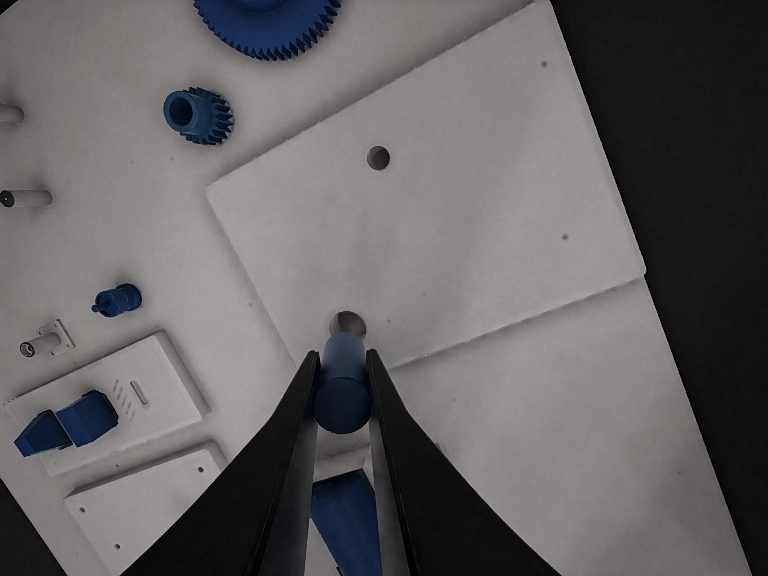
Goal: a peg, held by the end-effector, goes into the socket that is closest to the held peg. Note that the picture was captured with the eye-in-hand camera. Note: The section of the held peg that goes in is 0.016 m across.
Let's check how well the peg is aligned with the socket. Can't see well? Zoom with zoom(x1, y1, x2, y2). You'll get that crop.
zoom(210, 240, 430, 460)
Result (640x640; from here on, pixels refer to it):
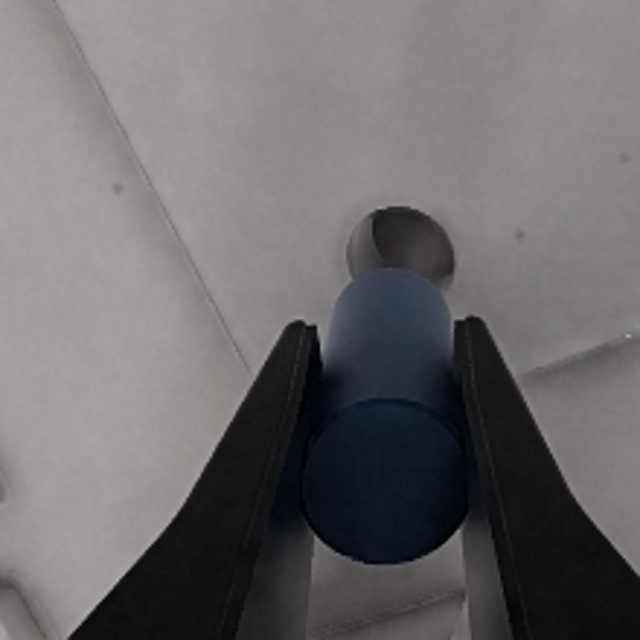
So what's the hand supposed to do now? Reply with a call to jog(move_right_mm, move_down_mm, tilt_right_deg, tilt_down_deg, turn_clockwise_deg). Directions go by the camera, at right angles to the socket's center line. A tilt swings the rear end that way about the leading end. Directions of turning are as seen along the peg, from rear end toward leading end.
jog(-5.1, -0.1, -15, 6, 0)
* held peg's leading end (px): x=390, y=326
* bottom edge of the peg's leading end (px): x=392, y=384
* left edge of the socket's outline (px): x=346, y=256
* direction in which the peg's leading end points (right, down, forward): [-0.09, -0.14, 0.99]
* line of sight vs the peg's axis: 17 deg
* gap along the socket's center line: 24.4 mm
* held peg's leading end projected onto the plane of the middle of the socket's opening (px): x=433, y=262
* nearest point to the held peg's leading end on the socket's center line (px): x=353, y=322
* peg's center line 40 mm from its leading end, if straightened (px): x=285, y=483
